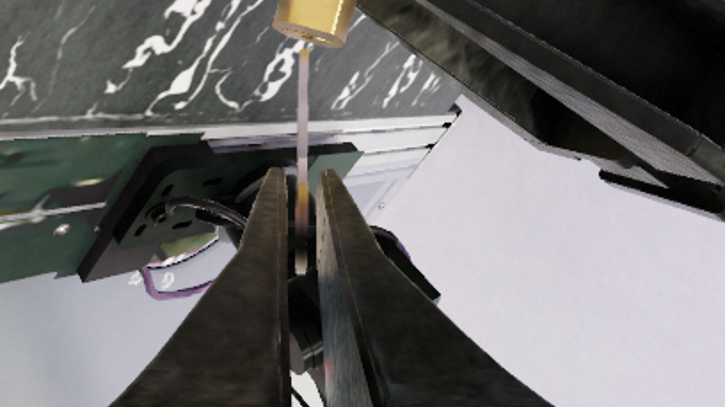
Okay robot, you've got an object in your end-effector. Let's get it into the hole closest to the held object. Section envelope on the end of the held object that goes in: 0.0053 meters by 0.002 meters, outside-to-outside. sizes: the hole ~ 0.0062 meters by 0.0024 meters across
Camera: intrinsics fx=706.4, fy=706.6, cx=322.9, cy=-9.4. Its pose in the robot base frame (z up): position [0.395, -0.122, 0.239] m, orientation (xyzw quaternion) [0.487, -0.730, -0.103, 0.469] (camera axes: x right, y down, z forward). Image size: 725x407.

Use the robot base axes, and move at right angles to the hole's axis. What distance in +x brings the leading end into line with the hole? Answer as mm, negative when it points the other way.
-7.7
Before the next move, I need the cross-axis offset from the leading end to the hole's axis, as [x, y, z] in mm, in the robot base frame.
[-7.7, -2.0, -4.4]
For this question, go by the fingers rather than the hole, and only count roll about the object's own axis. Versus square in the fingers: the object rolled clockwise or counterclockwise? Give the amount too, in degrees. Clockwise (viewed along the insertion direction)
Hard to tell from this view: somewhere between 1° clockwise and 30° counterclockwise. I'd look again from closer, or from another side.
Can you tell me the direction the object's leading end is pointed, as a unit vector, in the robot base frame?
[0.47, -0.56, -0.68]
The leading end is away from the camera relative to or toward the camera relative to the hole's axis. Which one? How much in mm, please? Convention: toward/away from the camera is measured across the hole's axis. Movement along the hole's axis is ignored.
Hard to tell from this view: probably between 19.0 mm toward and 10.0 mm away. I'd look again from closer, or from another side.
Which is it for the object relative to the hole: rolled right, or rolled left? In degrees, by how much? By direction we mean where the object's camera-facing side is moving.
Unclear from this view: somewhere between 8° left and 23° right. A closer look or another angle would help.
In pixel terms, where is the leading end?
[303, 49]
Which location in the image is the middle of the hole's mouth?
[307, 37]
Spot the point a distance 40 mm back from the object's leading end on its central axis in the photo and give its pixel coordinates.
[300, 263]
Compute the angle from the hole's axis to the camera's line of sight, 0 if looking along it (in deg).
87°
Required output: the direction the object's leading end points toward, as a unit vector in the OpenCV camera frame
[0.01, -0.99, 0.17]
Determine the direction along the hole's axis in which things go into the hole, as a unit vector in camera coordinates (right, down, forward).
[0.27, -0.96, 0.12]
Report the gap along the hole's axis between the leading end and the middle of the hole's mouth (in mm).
2.9 mm
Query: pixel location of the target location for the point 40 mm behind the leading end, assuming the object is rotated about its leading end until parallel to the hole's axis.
[246, 252]
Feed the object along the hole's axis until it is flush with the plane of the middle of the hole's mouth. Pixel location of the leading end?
[307, 35]
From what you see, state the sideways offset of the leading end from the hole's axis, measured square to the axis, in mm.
9.1 mm
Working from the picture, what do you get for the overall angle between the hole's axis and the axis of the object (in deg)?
15°
